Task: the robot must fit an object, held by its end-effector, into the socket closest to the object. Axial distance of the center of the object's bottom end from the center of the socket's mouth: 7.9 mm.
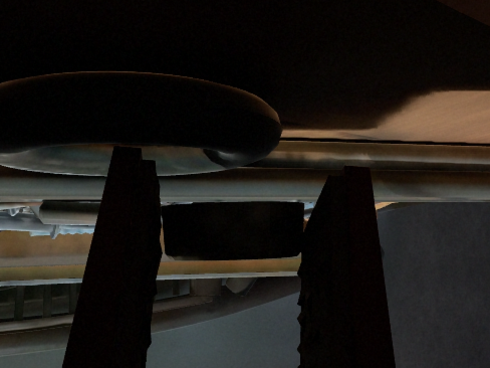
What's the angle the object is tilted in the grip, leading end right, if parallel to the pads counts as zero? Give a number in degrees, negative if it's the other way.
-6
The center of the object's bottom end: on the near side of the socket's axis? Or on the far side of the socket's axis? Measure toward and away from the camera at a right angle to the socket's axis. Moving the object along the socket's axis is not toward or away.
Near side
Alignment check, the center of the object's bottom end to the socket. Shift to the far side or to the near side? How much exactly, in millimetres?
5.1 mm to the far side
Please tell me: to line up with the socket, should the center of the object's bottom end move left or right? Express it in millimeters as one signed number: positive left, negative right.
17.1
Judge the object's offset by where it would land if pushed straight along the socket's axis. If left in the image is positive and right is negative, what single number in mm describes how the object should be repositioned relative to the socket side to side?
+17.1 mm
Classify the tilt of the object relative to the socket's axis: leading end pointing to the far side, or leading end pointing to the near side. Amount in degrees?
1 deg to the near side
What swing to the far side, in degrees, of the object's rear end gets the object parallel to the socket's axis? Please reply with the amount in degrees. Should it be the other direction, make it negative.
-1
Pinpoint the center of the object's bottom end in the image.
(232, 205)
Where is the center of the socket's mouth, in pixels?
(126, 161)
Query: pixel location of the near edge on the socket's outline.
(116, 145)
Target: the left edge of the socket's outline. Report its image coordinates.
(22, 162)
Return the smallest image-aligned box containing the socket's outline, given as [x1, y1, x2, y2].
[20, 145, 226, 173]
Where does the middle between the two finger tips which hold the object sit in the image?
(237, 200)
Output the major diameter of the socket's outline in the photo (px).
206
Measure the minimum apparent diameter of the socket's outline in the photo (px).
28
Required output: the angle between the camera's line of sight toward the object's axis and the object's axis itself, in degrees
87
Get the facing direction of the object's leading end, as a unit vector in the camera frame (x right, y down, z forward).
[-0.03, -1.00, 0.07]
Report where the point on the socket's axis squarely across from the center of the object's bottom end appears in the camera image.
(127, 209)
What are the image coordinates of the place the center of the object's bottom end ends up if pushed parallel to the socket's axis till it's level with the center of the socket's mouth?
(232, 156)
